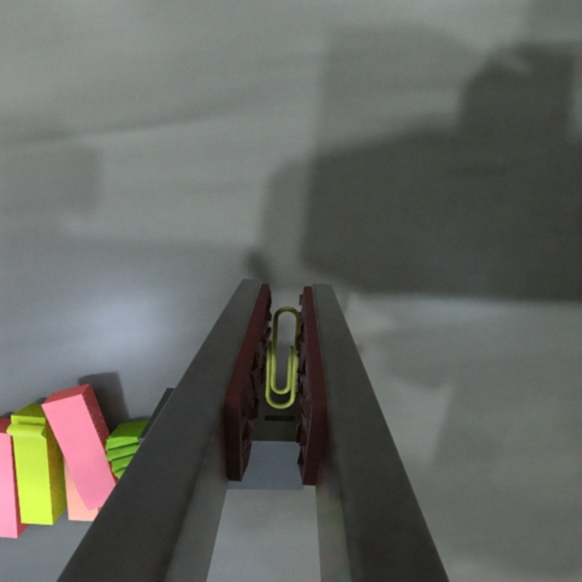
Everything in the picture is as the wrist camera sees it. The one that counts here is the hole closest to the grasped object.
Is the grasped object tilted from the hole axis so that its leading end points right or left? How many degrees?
0°
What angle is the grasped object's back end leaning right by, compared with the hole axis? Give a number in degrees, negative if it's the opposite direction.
0
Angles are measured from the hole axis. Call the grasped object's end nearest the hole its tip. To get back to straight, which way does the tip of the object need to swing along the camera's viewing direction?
Away from the camera
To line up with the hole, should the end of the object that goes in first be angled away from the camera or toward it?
away
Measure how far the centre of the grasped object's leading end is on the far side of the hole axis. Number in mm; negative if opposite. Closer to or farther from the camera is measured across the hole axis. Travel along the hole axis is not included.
1.8
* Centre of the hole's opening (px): [280, 418]
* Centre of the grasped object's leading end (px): [279, 407]
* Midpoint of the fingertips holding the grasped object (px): [285, 311]
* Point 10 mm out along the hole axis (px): [281, 392]
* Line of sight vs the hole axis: 40°
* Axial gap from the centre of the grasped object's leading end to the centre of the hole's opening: 2.1 mm
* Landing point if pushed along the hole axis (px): [279, 413]
